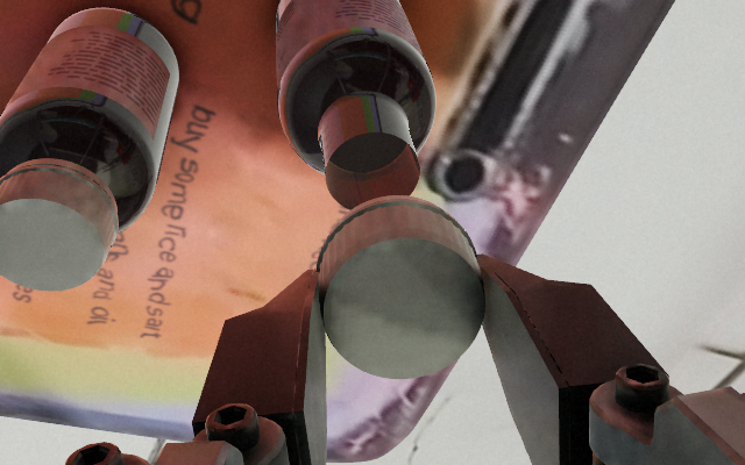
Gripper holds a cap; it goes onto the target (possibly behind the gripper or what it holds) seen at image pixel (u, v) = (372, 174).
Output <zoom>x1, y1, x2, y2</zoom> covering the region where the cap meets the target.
<zoom>170, 0, 560, 390</zoom>
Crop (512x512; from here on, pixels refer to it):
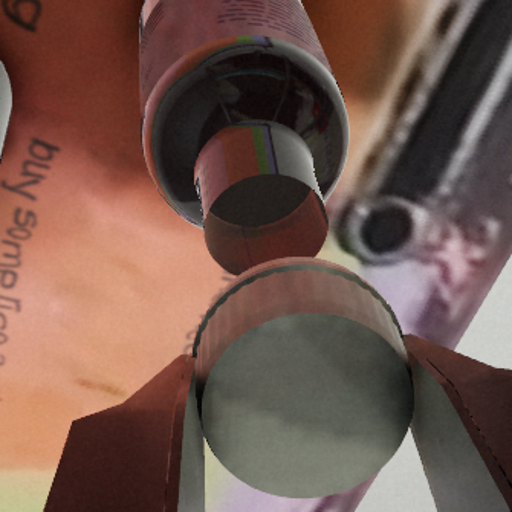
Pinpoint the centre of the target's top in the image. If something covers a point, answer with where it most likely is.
(266, 229)
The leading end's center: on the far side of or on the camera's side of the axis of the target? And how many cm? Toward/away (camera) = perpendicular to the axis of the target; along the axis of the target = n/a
0.1 cm to the far side
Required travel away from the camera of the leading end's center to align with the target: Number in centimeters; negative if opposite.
-0.1
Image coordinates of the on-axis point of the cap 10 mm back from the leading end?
(301, 378)
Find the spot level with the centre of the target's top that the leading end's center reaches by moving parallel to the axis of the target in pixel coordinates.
(269, 231)
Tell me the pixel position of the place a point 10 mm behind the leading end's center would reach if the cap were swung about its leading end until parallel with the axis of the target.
(305, 391)
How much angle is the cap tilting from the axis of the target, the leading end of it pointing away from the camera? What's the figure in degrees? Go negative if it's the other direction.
14
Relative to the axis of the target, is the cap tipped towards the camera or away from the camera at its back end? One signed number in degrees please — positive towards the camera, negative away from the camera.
14
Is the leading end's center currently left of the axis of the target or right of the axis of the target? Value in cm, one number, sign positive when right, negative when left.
0.0
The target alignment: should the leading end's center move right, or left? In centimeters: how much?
0.0 cm
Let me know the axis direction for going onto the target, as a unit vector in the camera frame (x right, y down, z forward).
[-0.12, -0.59, 0.80]
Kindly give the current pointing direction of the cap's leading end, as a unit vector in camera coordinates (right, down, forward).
[-0.06, -0.40, 0.92]
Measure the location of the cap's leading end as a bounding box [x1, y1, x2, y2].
[198, 255, 392, 430]
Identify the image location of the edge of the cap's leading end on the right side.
(391, 325)
